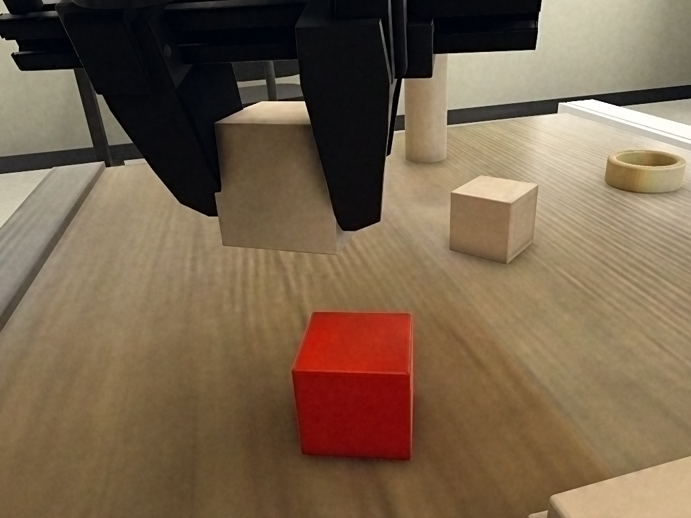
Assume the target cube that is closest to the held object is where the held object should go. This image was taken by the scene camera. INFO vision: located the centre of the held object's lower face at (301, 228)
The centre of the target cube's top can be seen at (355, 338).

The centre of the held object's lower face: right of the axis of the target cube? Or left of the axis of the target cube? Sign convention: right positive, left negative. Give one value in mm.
-11.6
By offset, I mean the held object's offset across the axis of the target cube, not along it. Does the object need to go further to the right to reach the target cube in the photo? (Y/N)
Y
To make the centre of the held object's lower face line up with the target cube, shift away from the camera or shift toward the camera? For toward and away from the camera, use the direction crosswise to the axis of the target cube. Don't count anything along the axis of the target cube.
toward
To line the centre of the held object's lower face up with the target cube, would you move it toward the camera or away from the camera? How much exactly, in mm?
toward, 5.7 mm
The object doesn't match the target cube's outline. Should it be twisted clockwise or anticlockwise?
anticlockwise
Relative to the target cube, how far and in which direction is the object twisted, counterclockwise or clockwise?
It's twisted 10° clockwise.
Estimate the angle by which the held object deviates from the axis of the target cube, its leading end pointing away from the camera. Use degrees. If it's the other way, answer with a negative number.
-1
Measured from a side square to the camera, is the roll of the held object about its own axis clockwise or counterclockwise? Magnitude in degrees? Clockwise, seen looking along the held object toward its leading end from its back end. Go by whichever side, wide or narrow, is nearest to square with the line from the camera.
clockwise, 23 deg
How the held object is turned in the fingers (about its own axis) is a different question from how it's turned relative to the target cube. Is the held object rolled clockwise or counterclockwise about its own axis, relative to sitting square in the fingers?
clockwise
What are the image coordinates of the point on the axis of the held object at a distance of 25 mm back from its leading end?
(292, 126)
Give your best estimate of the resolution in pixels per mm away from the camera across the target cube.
2.1
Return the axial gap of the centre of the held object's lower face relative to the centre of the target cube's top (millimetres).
30.0 mm
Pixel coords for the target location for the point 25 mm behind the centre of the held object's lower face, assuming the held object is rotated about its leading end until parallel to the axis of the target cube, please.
(290, 127)
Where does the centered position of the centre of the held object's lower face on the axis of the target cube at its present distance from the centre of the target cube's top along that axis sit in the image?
(349, 233)
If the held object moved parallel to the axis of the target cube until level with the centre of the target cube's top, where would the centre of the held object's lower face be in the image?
(311, 330)
